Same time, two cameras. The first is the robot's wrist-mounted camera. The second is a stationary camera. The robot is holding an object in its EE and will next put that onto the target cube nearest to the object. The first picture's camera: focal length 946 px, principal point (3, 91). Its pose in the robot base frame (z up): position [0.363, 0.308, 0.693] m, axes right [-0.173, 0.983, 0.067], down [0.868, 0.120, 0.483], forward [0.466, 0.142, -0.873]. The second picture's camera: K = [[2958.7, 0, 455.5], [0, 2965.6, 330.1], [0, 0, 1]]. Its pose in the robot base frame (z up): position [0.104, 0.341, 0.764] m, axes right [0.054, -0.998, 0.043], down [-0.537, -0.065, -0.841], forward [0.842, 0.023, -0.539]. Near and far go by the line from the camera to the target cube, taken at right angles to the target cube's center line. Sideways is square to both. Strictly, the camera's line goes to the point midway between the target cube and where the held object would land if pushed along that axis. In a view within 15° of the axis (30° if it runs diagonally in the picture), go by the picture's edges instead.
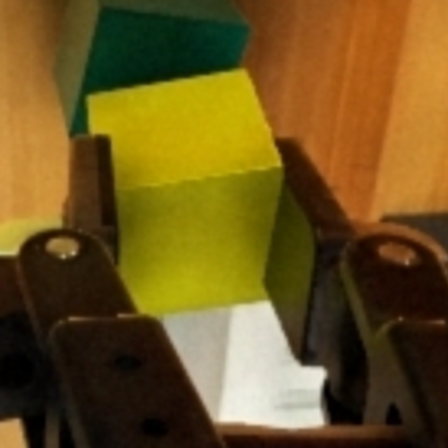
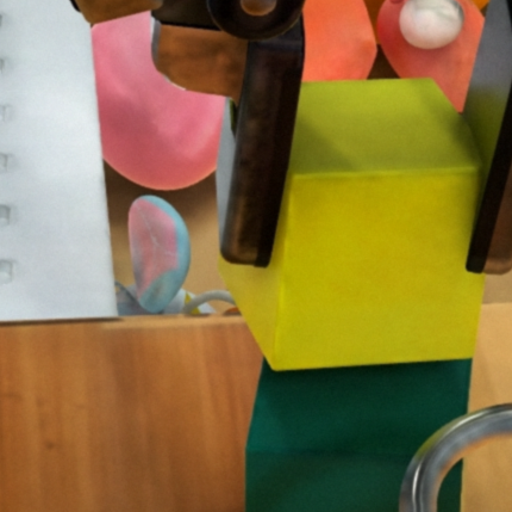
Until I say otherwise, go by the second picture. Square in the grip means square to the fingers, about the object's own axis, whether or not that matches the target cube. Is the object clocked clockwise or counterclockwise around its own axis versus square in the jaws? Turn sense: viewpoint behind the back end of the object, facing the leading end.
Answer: counterclockwise
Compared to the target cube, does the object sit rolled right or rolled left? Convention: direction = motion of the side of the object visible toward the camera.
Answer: right
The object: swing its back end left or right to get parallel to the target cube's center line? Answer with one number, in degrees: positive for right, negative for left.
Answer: -4
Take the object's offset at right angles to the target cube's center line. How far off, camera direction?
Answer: 8.1 mm too far from the camera.
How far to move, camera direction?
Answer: 8.1 mm toward the camera.
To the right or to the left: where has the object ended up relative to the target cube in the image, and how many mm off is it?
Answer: To the left, 2.9 mm
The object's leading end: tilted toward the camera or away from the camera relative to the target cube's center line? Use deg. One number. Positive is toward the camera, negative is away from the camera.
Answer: +4
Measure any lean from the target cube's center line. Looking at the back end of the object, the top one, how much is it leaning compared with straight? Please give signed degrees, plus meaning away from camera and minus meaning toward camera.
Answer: +4°
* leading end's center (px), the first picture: (173, 143)
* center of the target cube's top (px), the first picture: (158, 86)
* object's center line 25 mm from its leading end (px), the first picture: (194, 231)
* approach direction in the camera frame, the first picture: [-0.07, -0.48, 0.87]
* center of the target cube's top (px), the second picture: (362, 393)
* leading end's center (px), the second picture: (343, 315)
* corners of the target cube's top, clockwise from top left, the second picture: (267, 329), (474, 342), (463, 462), (243, 448)
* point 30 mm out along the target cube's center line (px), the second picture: (368, 205)
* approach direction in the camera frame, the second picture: [-0.04, 0.84, 0.54]
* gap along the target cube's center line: 7.6 mm
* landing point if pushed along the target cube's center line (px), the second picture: (342, 360)
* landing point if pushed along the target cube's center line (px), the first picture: (165, 123)
